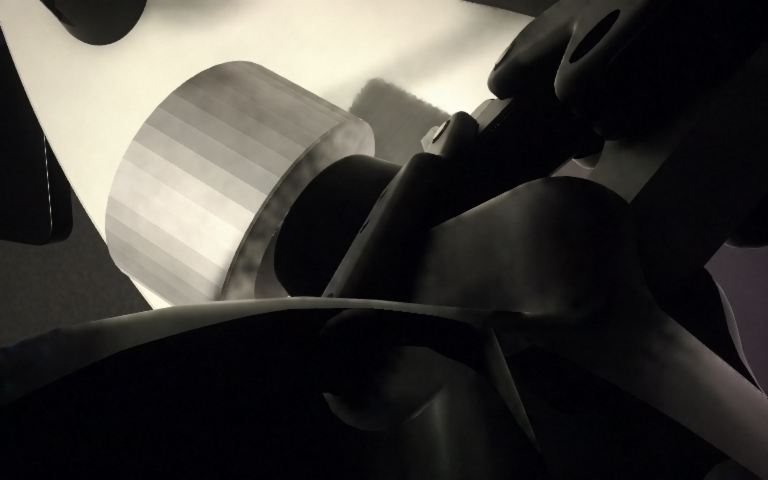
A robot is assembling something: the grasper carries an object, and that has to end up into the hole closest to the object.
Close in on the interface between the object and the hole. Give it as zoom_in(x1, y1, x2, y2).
zoom_in(30, 0, 410, 380)
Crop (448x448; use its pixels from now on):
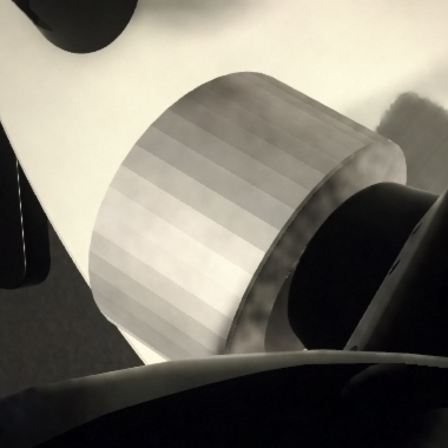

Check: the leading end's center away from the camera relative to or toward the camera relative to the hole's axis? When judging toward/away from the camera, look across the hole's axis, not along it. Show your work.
Leading end at (352, 262), hole at (328, 279)
Gap along the axis ≈ 9.8 mm
Pushed straight in, it lands at (322, 244)
Its miss has a component of 23.6 px toward the camera
Scale that way ≈ 1.21 px/mm
Offset = 23.6 / 1.21 = 19.5 mm
=> toward

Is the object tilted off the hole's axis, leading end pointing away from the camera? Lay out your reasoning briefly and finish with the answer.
Leading end at (352, 262)
10 mm back along its center line: (381, 281)
If it were straight, that would be at (384, 281)
The difference has a component of 1.7 px toward the camera
At about 0.93 px/mm, that's 1.7 / 0.93 = 1.8 mm
Its back end leans asin(1.8 / 10) = 10° that way, so its leading end points away from the camera
=> yes

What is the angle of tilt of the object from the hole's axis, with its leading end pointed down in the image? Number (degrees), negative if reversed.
-3

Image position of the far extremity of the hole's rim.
(352, 291)

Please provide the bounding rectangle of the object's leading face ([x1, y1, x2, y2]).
[284, 179, 409, 339]

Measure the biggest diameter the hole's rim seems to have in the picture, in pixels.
196

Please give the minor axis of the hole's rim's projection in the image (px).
64

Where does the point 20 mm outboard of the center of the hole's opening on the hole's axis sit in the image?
(384, 313)

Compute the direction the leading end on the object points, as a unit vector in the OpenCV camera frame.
[-0.78, -0.51, 0.36]
